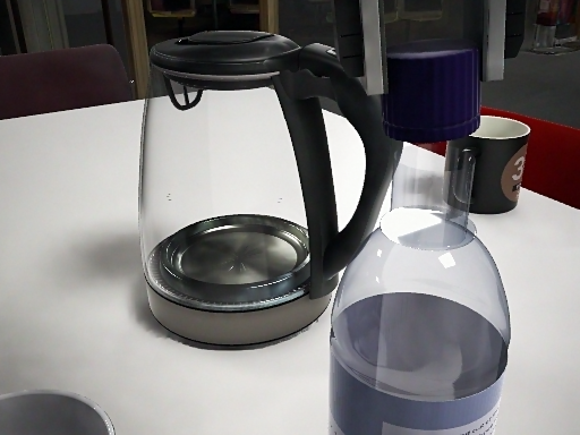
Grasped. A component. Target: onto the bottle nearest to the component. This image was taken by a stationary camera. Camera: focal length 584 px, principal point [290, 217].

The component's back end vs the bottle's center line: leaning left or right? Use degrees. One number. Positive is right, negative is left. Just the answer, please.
-6

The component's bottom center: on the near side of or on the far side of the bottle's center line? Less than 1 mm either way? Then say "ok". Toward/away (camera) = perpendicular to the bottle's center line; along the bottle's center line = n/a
Far side

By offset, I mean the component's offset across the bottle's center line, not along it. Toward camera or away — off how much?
5.7 mm away from the camera.

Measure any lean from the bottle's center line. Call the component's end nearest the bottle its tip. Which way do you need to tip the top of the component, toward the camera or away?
away

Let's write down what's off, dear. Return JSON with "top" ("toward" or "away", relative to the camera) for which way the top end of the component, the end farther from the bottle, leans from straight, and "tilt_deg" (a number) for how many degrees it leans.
{"top": "toward", "tilt_deg": 2}

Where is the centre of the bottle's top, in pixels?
[427, 224]

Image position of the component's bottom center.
[430, 128]

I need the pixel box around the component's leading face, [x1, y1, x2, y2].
[382, 113, 480, 144]

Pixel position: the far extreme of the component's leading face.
[431, 114]

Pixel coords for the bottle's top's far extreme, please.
[429, 205]

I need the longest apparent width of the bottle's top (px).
96 px

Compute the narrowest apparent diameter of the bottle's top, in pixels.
41 px

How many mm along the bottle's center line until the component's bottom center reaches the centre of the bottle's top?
30.8 mm

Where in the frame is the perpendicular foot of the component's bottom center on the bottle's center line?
[436, 133]

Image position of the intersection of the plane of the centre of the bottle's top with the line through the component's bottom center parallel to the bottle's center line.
[422, 216]
